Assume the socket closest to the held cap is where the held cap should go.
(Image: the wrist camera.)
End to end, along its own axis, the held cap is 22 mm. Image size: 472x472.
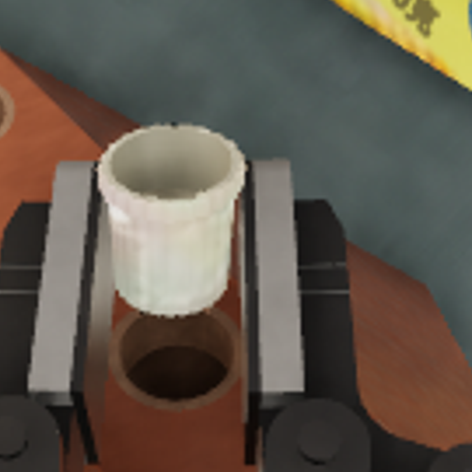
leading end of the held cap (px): [171, 285]
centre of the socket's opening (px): [176, 351]
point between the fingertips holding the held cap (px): [174, 237]
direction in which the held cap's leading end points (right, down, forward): [0.07, 0.82, 0.57]
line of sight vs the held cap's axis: 49°
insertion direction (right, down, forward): [0.09, 0.66, 0.74]
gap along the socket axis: 18 mm
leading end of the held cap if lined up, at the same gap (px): [172, 287]
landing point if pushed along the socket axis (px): [175, 350]

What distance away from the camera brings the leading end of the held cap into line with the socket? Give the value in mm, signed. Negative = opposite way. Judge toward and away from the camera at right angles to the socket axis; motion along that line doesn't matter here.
0

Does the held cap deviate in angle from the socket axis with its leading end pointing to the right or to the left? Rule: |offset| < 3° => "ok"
ok

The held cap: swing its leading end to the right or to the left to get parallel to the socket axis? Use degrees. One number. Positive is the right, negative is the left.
+1

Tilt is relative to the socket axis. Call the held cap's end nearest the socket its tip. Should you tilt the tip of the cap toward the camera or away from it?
away

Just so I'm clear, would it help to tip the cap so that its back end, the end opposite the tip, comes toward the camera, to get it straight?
Yes
